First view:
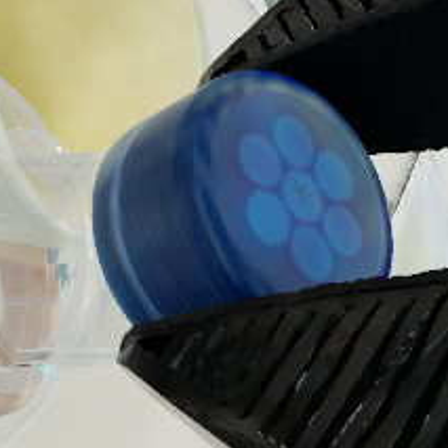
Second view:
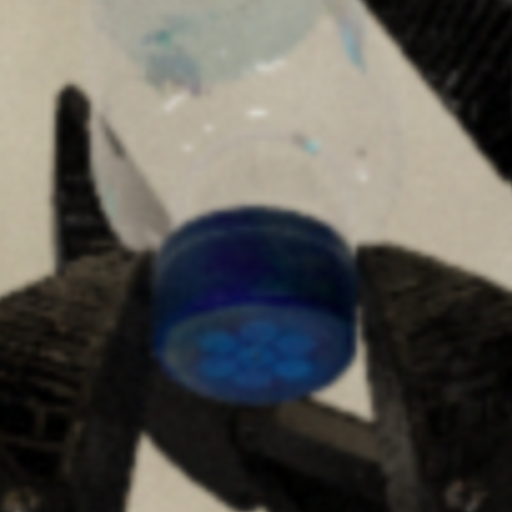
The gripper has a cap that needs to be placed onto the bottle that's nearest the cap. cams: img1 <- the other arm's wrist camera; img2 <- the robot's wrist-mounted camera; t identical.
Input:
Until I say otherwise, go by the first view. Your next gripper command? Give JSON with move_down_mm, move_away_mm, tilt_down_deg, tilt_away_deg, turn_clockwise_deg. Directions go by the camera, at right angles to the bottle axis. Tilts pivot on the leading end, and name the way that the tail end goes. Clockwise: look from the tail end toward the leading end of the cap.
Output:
{"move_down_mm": 1.3, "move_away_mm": -4.9, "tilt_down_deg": 17, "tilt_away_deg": 13, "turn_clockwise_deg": 0}
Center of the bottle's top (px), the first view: [122, 258]
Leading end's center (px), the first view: [202, 245]
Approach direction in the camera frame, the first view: [-0.85, 0.02, 0.53]
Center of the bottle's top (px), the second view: [274, 257]
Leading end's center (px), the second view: [255, 267]
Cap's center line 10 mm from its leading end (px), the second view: [255, 320]
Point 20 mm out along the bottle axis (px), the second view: [291, 327]
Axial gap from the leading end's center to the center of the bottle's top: 0.0078 m
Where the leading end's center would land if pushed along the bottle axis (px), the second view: [250, 242]
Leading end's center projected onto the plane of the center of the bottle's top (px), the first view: [148, 246]
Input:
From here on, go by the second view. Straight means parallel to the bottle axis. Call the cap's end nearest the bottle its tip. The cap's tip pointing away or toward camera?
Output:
toward
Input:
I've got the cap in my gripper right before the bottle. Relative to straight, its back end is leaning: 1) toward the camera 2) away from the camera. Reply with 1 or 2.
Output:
2
